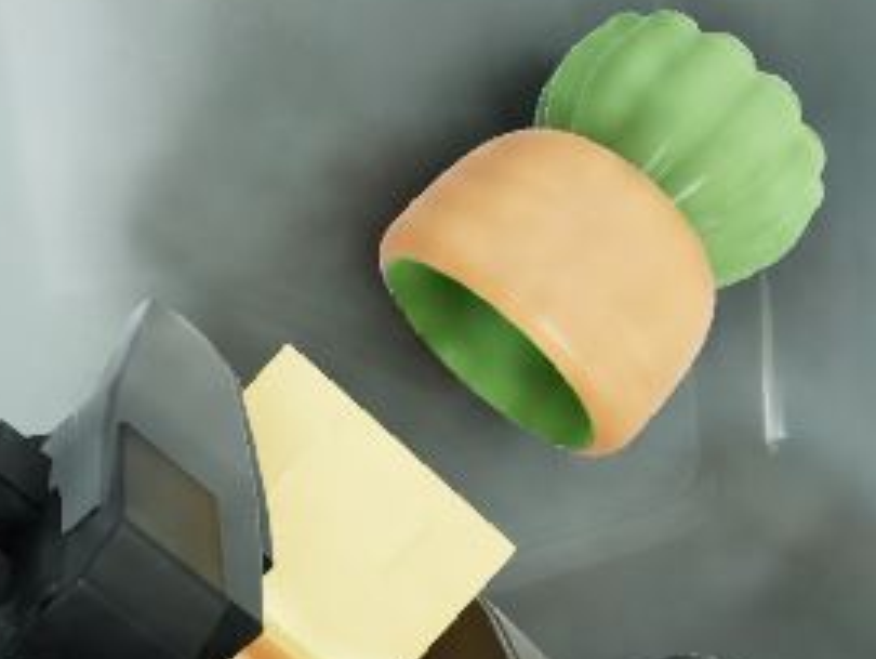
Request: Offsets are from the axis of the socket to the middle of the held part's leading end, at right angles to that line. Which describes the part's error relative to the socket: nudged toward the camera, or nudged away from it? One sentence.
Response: It's nudged toward the camera.
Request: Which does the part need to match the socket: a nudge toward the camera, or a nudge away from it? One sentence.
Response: It needs a nudge away from the camera.
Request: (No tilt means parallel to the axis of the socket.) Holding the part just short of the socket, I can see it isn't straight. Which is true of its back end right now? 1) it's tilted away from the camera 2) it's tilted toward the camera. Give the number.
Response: 1
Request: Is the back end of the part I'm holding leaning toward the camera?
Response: No.
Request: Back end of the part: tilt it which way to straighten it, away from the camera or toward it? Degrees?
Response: Toward the camera, 11°
